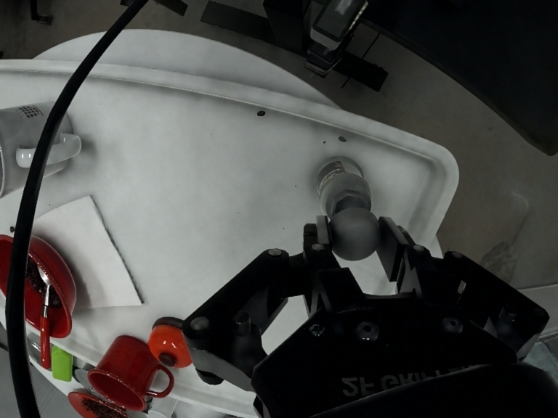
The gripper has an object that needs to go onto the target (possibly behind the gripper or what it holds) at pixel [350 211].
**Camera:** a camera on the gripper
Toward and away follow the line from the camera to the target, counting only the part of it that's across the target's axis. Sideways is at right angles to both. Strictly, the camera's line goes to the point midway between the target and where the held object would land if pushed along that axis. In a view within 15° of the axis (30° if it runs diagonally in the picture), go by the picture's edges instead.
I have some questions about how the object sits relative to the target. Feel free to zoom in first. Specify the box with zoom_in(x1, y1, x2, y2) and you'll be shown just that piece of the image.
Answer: zoom_in(320, 170, 430, 280)
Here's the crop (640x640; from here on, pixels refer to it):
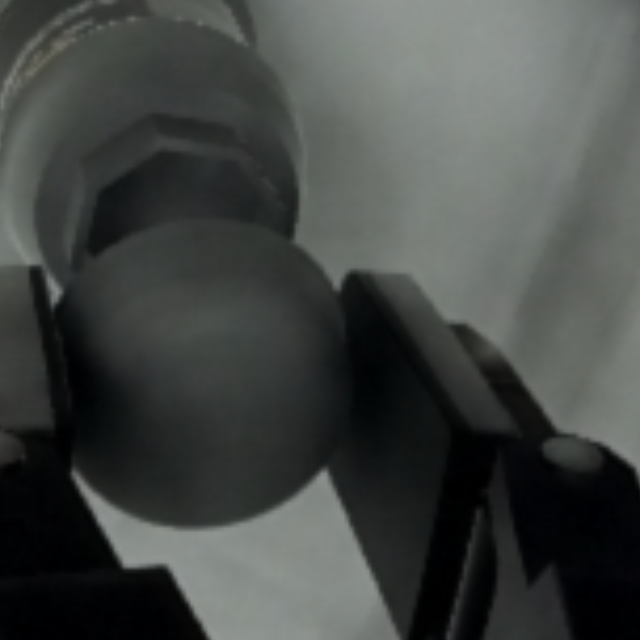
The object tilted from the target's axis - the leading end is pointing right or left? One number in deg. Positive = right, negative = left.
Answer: 2.4
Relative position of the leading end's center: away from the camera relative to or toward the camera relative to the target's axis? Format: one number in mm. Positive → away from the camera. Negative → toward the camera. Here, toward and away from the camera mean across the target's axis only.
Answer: 2.5
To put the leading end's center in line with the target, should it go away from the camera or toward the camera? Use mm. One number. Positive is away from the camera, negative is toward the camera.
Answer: -2.5
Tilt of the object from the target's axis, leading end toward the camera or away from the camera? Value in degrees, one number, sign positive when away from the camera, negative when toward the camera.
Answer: -5.8
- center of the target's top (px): (179, 241)
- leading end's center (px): (194, 356)
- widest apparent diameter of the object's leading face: 309 px
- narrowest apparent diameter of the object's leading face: 257 px
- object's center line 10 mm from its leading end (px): (209, 413)
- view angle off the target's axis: 24.5°
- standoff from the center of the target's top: 21.6 mm
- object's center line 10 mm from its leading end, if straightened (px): (210, 403)
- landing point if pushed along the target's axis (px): (164, 269)
